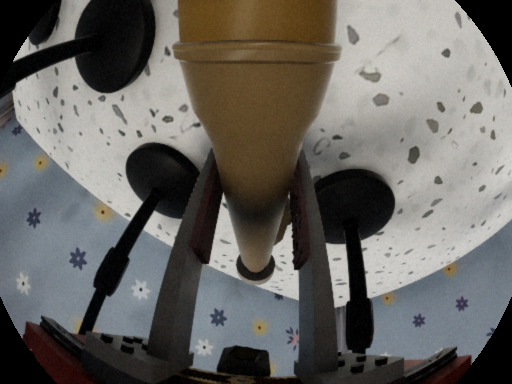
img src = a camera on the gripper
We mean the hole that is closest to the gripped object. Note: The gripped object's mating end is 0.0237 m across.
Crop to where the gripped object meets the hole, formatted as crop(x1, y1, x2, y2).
crop(210, 200, 310, 300)
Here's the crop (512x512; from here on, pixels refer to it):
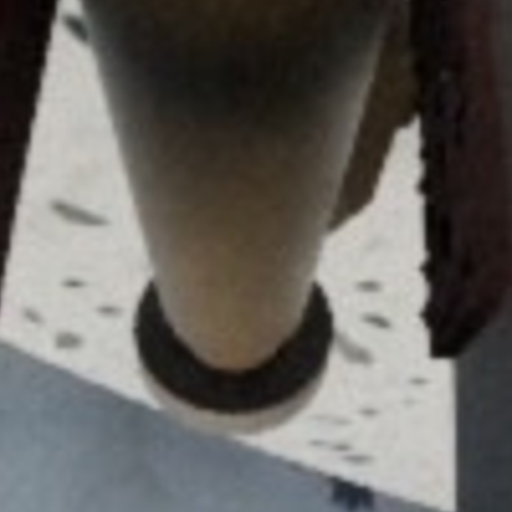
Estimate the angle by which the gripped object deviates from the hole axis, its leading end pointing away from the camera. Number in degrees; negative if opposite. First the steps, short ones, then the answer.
If it were straight, the gripped object would be seen about 26° from end-on
It's seen about 17° from end-on
Its rear end leans 26 - 17 = 9° towards the camera, so its leading end points away from the camera
Final answer: 9
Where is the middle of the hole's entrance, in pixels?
(233, 323)
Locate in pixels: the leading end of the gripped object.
(233, 323)
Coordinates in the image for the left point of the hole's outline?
(177, 321)
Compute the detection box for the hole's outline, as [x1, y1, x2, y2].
[177, 275, 290, 374]
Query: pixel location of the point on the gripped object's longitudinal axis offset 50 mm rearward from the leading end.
(235, 238)
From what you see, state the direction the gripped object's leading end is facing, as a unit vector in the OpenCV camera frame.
[-0.01, 0.63, 0.78]
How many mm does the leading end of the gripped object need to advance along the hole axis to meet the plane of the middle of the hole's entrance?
Can't tell exactly at this size: about 0 to 18 mm. A closer look would help.
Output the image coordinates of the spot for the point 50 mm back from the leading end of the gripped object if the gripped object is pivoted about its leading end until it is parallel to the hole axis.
(236, 201)
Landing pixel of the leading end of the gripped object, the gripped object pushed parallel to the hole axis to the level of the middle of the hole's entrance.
(233, 326)
